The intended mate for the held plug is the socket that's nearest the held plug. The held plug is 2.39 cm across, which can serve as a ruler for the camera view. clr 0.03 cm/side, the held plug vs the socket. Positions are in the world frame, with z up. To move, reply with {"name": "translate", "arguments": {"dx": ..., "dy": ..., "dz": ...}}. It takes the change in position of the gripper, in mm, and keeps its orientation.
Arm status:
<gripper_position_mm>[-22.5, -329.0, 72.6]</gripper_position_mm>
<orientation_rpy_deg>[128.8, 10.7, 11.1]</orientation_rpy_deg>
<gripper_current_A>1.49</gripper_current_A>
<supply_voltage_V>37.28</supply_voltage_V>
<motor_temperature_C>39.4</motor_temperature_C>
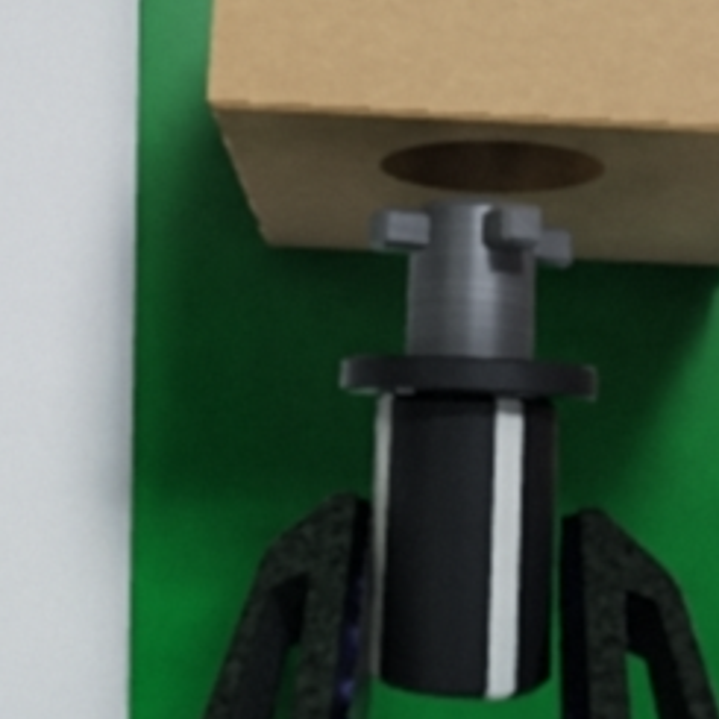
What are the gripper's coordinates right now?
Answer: [-22.5, -329.0, 72.6]
